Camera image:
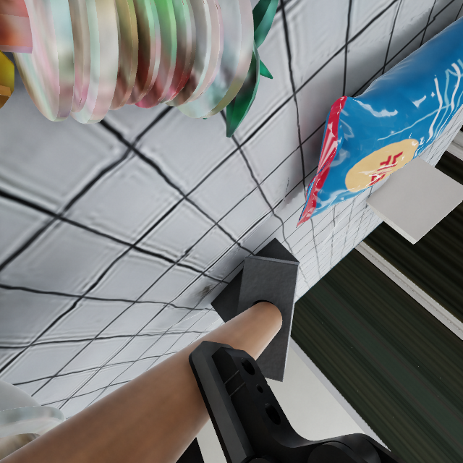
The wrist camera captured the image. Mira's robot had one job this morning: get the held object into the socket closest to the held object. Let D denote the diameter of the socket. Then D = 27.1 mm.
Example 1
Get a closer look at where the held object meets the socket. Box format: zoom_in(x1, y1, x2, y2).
zoom_in(210, 270, 310, 370)
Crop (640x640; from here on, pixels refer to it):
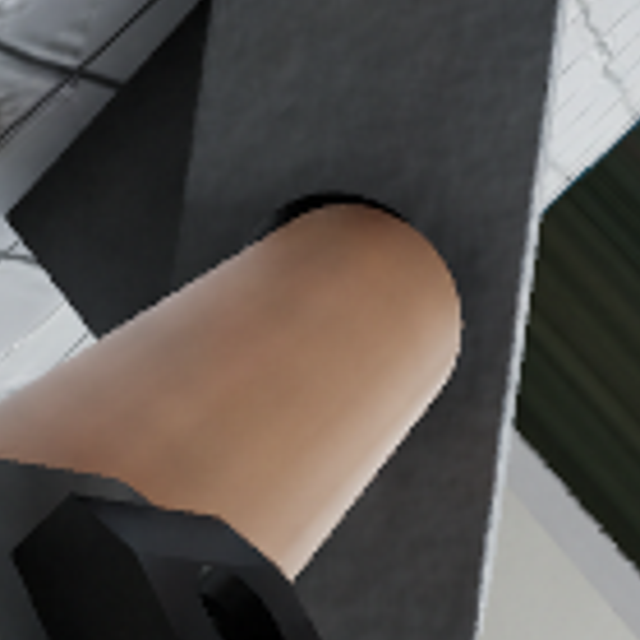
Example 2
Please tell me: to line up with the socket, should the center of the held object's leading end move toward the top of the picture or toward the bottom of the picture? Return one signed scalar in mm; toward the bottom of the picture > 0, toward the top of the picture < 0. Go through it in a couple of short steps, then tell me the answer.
Leading end at (355, 313), socket at (338, 302)
Gap along the axis ≈ 4.9 mm
Pushed straight in, it lands at (360, 304)
Its miss has a component of 0.8 px toward the bottom of the picture
Scale that way ≈ 8.21 px/mm
Offset = 0.8 / 8.21 = 0.1 mm
=> -0.1
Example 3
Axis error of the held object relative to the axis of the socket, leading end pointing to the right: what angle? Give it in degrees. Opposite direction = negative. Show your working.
Leading end at (355, 313)
50 mm back along its center line: (233, 421)
If it were straight, that would be at (284, 428)
The difference has a component of 51.3 px to the left
At about 10.2 px/mm, that's 51.3 / 10.2 = 5.0 mm
Its back end leans asin(5.0 / 50) = 6° that way, so its leading end points to the right
=> 6
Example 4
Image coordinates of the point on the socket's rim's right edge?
(448, 309)
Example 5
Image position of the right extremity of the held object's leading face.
(462, 322)
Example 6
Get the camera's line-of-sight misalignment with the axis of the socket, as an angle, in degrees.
15
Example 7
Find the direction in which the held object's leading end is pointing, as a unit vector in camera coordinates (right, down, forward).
[0.34, 0.07, 0.94]
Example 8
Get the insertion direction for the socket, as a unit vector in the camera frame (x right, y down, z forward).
[0.25, 0.07, 0.97]
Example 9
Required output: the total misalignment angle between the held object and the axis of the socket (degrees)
6
